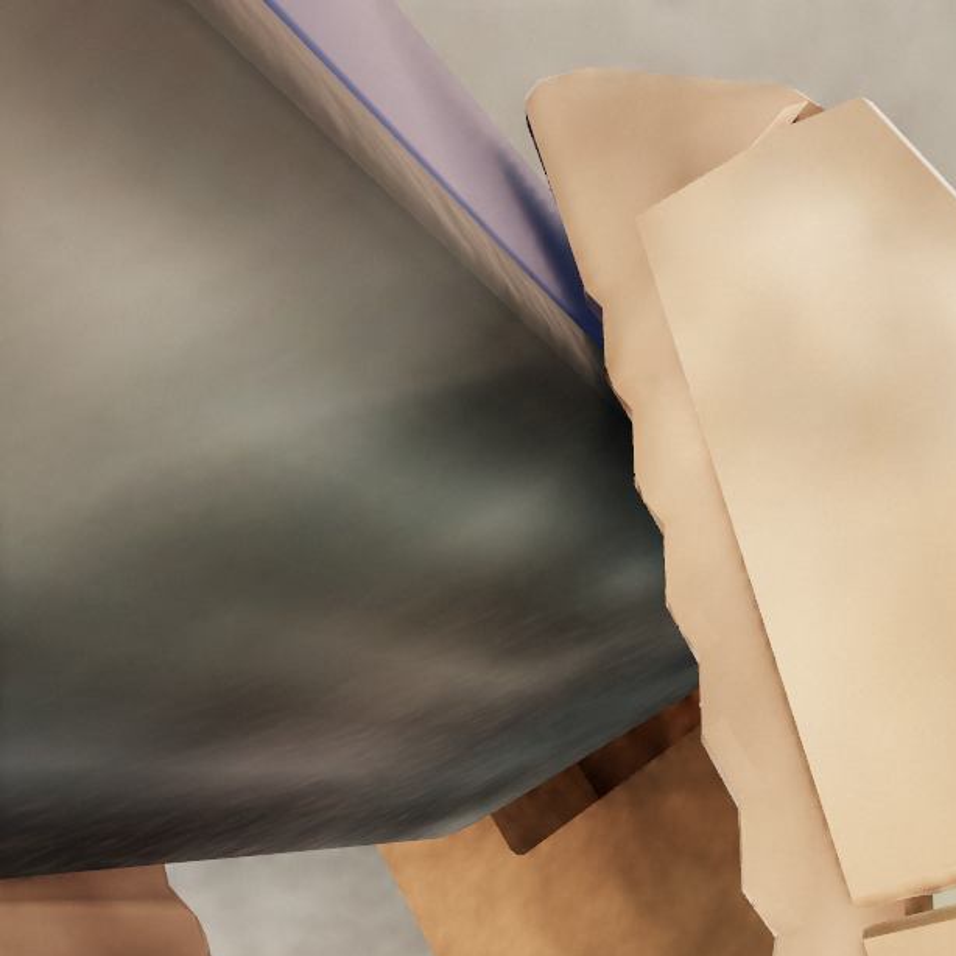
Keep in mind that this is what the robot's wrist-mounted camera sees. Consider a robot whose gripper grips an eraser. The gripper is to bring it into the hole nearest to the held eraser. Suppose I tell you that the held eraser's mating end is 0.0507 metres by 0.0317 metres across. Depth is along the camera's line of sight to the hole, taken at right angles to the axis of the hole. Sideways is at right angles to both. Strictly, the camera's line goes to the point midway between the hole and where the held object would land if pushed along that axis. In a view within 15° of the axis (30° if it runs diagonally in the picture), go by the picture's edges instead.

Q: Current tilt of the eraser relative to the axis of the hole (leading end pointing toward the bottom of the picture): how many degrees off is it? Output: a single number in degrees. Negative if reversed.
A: -1

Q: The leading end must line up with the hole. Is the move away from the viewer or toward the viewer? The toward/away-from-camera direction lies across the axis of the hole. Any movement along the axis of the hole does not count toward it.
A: toward

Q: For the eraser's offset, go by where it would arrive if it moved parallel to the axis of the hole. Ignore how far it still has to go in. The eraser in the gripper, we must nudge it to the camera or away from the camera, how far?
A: To the camera, 1.6 mm.

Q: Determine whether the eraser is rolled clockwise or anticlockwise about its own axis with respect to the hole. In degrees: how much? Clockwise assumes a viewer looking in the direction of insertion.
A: clockwise, 6°

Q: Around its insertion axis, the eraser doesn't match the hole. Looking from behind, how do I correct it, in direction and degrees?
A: Counter-clockwise by 6°

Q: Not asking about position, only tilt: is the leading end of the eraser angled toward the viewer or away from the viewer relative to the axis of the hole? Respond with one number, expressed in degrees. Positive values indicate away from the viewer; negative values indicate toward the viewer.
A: 3

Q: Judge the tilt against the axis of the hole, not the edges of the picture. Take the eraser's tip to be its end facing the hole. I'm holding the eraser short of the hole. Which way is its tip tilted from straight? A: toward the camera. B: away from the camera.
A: B

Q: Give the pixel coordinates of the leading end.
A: (574, 601)

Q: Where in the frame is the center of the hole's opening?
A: (616, 613)

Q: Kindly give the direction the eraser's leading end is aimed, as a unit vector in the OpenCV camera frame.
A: [0.34, 0.14, 0.93]

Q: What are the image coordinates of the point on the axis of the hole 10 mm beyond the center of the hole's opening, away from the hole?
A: (583, 597)

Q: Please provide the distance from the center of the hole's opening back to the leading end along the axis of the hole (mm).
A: 8.5 mm

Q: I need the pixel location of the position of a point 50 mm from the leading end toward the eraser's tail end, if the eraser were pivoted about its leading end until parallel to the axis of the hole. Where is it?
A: (304, 477)

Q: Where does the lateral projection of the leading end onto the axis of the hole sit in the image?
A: (589, 600)

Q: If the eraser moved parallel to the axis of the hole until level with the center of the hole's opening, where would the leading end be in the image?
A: (602, 614)

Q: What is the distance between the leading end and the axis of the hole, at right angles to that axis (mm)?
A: 1.8 mm
